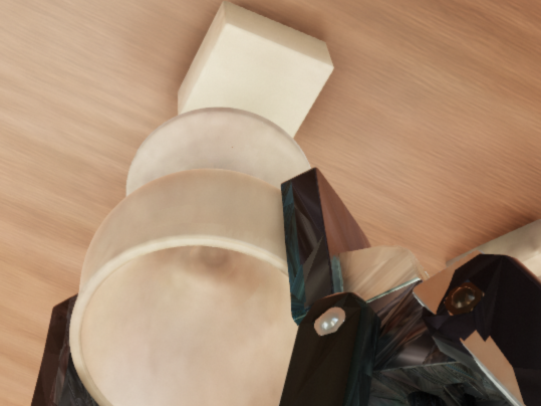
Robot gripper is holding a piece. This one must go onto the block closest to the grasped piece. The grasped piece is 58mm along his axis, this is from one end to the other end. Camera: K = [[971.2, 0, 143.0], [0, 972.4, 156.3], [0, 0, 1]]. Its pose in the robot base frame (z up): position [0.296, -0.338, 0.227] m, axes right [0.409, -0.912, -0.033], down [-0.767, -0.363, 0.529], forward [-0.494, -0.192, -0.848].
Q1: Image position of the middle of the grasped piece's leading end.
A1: (220, 189)
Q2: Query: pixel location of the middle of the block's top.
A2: (254, 94)
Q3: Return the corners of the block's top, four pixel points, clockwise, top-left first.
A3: (226, 22), (336, 66), (281, 161), (176, 120)
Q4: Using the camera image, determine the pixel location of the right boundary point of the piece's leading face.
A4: (314, 184)
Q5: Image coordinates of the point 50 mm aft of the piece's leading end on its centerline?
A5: (204, 325)
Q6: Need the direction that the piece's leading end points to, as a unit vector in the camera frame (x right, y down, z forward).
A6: [0.13, -0.45, 0.88]
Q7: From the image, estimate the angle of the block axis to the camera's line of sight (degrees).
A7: 29°
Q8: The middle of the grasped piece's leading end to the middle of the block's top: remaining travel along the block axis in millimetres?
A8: 31 mm
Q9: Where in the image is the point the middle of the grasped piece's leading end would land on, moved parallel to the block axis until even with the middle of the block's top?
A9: (216, 121)
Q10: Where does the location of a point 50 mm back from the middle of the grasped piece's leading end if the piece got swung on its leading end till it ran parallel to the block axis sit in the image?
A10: (230, 345)
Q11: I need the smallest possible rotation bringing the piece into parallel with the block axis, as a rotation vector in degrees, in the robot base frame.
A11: [7, -2, 0]
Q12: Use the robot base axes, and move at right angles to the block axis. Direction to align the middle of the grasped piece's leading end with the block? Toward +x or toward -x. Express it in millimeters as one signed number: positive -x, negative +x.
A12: -11
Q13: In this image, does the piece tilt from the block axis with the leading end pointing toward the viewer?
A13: no
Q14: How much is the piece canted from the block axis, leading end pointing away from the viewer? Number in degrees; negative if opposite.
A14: 6
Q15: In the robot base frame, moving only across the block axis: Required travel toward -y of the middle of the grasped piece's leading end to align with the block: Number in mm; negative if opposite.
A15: 5
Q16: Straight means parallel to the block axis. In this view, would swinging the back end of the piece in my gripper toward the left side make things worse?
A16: Yes
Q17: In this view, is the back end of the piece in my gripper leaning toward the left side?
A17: Yes
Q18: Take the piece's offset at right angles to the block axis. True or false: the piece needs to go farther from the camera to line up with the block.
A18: False
